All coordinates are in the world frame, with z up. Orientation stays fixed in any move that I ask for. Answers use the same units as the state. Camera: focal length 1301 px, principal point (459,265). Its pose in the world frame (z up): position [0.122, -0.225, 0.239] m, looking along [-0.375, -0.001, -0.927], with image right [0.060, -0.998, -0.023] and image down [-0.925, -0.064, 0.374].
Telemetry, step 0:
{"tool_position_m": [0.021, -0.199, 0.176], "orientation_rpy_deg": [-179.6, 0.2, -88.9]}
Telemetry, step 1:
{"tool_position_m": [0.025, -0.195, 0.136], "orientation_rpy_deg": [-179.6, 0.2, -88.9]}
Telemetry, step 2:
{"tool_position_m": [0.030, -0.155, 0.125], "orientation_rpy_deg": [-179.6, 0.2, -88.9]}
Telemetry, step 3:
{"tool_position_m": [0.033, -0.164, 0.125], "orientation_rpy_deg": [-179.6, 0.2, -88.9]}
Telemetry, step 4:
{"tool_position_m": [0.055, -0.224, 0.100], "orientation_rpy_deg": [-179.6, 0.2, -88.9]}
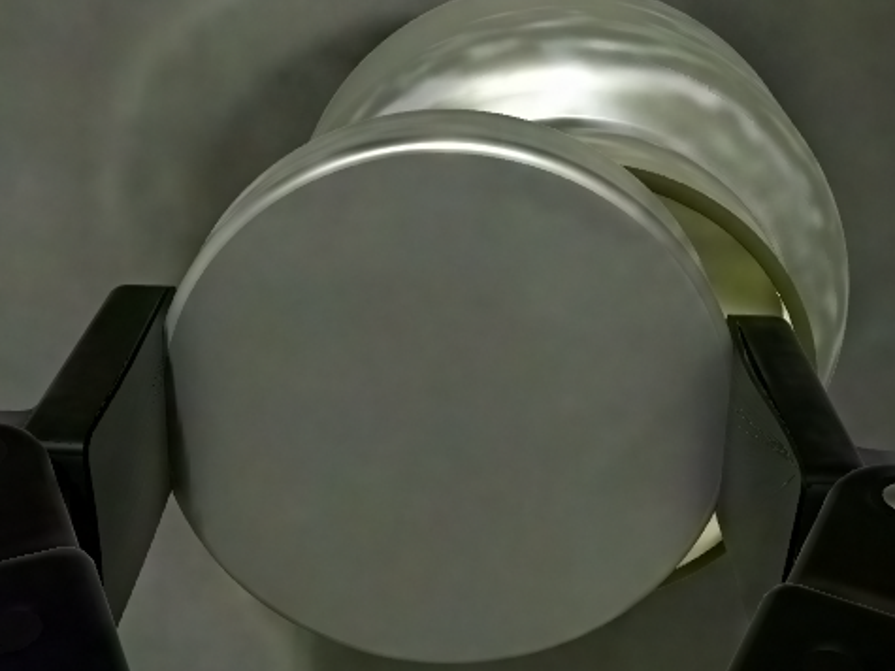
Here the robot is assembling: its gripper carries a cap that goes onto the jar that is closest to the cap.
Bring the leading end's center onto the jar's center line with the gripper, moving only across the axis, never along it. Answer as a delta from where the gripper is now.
[-0.003, -0.014, 0.000]
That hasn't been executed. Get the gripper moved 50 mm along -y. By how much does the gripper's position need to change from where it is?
[0.000, -0.050, 0.000]
